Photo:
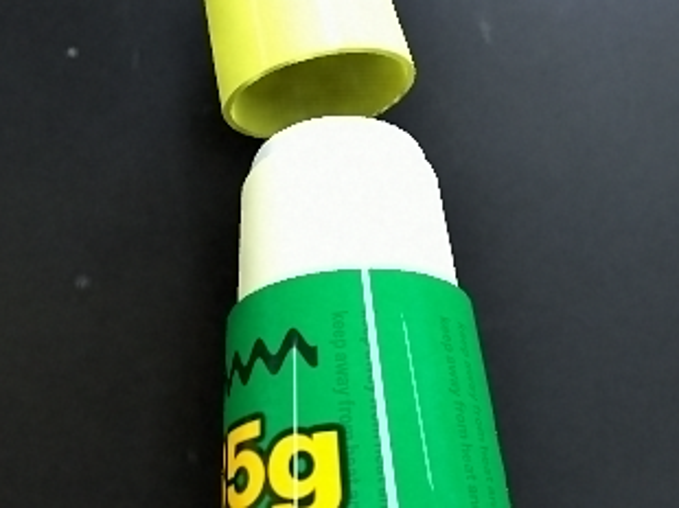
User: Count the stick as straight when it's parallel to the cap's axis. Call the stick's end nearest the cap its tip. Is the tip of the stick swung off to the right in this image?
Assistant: Yes.

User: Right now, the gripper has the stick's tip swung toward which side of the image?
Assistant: Right

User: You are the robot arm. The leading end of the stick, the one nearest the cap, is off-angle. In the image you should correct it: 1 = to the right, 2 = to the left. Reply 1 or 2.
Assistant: 2

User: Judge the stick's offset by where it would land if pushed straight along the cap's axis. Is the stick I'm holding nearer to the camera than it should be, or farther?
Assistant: It's nearer than it should be.

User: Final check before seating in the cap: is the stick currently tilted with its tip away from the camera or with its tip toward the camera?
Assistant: It is tilted with its tip 20° away from the camera.

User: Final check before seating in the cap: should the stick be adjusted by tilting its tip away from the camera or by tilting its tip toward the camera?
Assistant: It should be adjusted by tilting its tip 20° toward the camera.
